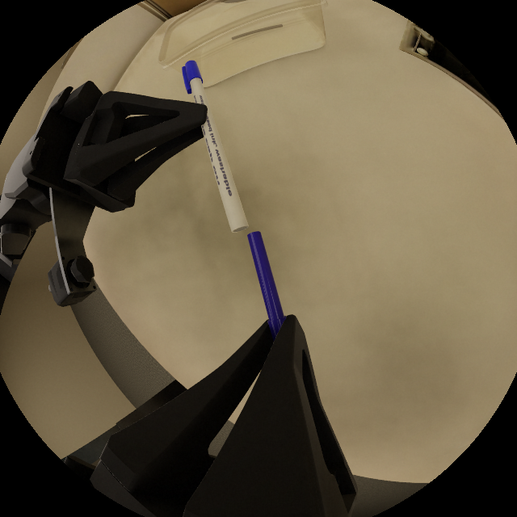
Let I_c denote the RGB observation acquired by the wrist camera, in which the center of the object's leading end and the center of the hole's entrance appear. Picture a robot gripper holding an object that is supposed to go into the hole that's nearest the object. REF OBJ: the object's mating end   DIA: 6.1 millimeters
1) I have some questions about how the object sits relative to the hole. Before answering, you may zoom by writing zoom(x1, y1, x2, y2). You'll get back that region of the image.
zoom(190, 200, 320, 330)
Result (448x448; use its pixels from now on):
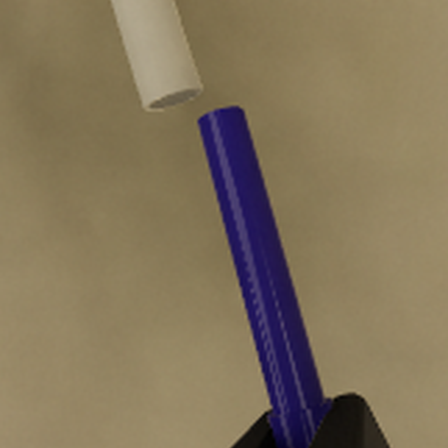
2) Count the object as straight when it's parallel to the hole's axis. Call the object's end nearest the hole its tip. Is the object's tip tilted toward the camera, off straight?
No.
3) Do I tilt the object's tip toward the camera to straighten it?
Yes.
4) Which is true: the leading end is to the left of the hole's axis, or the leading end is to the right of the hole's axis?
Right
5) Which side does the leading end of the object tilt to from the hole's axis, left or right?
Right
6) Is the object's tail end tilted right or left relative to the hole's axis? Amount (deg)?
Left, 3 degrees
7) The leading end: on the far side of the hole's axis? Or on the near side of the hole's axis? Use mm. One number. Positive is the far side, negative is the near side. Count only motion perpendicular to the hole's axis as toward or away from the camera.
-5
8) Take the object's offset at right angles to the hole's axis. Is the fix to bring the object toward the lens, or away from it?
Away from the lens, 5 mm.
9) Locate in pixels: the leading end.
[220, 116]
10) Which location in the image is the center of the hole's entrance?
[173, 99]
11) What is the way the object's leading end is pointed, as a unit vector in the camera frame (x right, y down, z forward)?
[-0.25, -0.95, 0.19]
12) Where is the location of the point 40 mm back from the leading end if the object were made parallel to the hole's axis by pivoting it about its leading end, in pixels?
[319, 419]
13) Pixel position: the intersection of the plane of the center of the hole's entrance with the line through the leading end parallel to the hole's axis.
[208, 79]
